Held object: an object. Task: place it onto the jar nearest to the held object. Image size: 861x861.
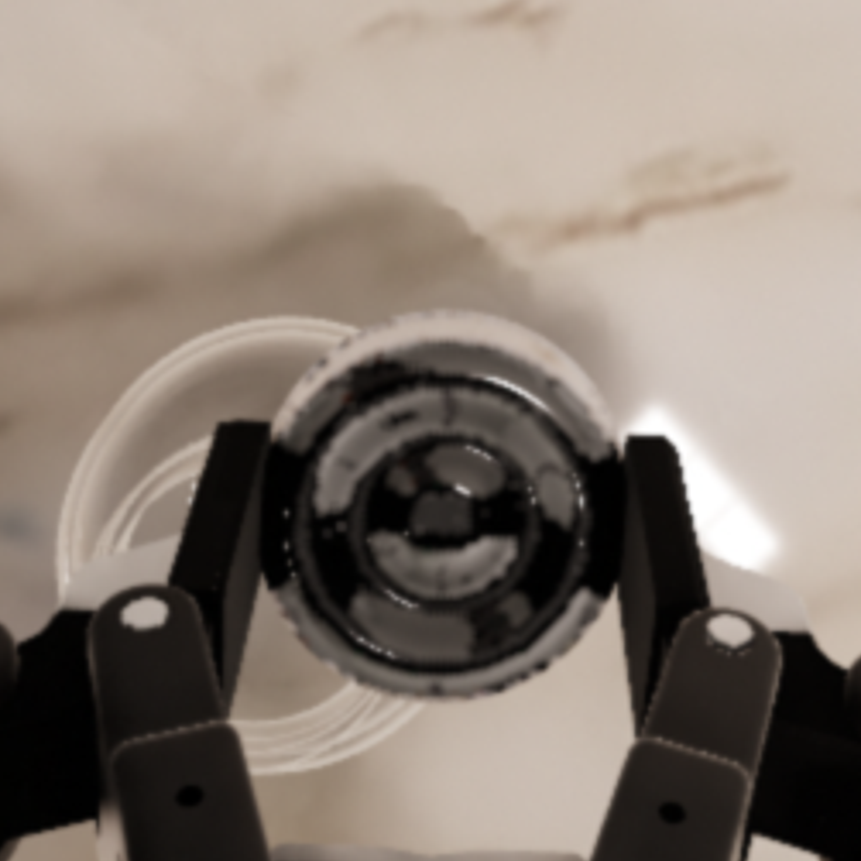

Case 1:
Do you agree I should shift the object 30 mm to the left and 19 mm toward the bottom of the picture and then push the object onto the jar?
No. Tilt the object's back end 9 degrees toward the top of the picture, pivoting on its leading end. Then make that move, and slide it straight on.
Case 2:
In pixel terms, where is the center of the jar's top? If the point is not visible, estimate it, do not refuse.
(244, 611)
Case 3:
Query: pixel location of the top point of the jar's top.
(247, 446)
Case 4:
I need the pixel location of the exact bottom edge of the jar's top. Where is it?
(241, 780)
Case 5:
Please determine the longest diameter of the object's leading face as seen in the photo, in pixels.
365 px
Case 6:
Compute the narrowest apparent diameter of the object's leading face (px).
353 px
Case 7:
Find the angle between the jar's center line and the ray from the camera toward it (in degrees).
17 degrees
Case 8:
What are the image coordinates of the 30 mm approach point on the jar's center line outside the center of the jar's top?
(210, 679)
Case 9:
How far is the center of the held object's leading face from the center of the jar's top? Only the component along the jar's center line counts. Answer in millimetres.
8 mm
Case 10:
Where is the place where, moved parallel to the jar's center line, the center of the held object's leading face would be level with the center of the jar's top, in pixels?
(444, 476)
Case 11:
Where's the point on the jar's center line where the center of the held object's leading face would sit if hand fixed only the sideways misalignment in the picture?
(236, 628)
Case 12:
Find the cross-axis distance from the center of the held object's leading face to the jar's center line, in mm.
35 mm
